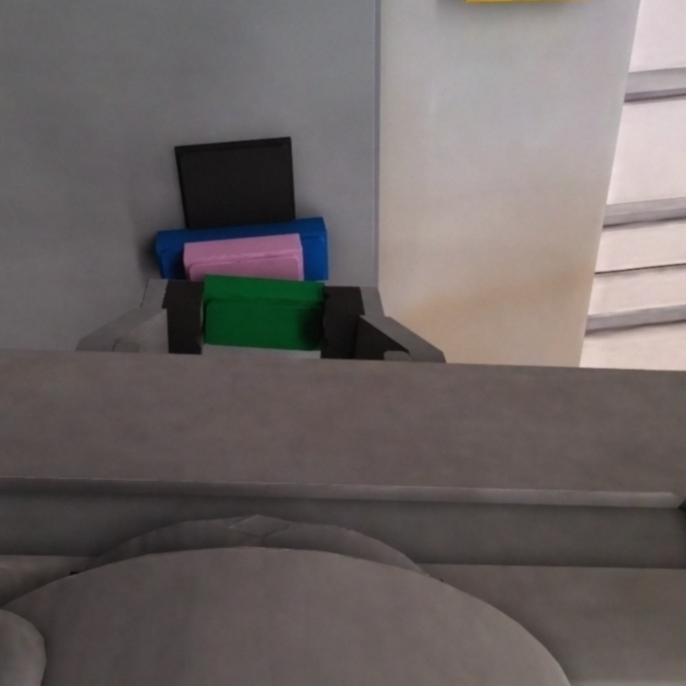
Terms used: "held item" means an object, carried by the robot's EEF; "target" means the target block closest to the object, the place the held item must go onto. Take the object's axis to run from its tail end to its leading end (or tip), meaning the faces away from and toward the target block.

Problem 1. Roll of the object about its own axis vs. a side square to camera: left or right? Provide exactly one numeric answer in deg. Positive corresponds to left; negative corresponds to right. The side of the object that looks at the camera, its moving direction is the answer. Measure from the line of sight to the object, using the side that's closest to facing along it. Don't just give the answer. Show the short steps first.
Across its leading end, its midline runs from (204, 299) to (322, 307)
Square to the camera, that would run from (204, 301) to (322, 305)
So it's rolled about 2° right
Answer: -2
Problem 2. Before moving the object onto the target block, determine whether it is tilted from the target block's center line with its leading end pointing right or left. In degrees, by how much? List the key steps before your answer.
Leading end at (263, 303)
10 mm back along its center line: (262, 324)
If it were straight, that would be at (265, 322)
The difference has a component of 3.0 px left
At about 3.84 px/mm, that's 3.0 / 3.84 = 0.8 mm
Its tail end leans asin(0.8 / 10) = 5° that way, so its leading end points right
Answer: right, 5 degrees
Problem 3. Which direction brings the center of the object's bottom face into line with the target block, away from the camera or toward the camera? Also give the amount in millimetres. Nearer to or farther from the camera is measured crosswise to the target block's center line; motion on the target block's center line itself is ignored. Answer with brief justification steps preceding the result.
Leading end at (263, 303), target block at (245, 283)
Gap along the axis ≈ 4.3 mm
Pushed straight on, it lands at (262, 295)
Its miss has a component of 13.3 px away from the camera
Scale that way ≈ 3.17 px/mm
Offset = 13.3 / 3.17 = 4.2 mm
Answer: toward, 4.2 mm
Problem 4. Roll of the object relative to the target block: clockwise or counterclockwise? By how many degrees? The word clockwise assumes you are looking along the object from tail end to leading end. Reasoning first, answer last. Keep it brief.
Across its leading end, its midline runs from (204, 299) to (322, 307)
Matched to the target block, that would run from (204, 305) to (322, 300)
So it's rolled about 8° clockwise
Answer: clockwise, 8 degrees
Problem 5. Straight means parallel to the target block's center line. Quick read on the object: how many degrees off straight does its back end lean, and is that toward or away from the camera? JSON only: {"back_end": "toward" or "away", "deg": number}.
{"back_end": "away", "deg": 2}
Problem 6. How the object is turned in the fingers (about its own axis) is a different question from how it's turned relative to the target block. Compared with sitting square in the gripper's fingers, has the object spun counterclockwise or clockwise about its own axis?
clockwise
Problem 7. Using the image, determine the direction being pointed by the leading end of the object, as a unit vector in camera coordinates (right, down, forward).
[-0.01, -0.58, 0.82]
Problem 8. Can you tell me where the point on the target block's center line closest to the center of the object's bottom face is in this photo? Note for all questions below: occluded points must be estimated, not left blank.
(246, 291)
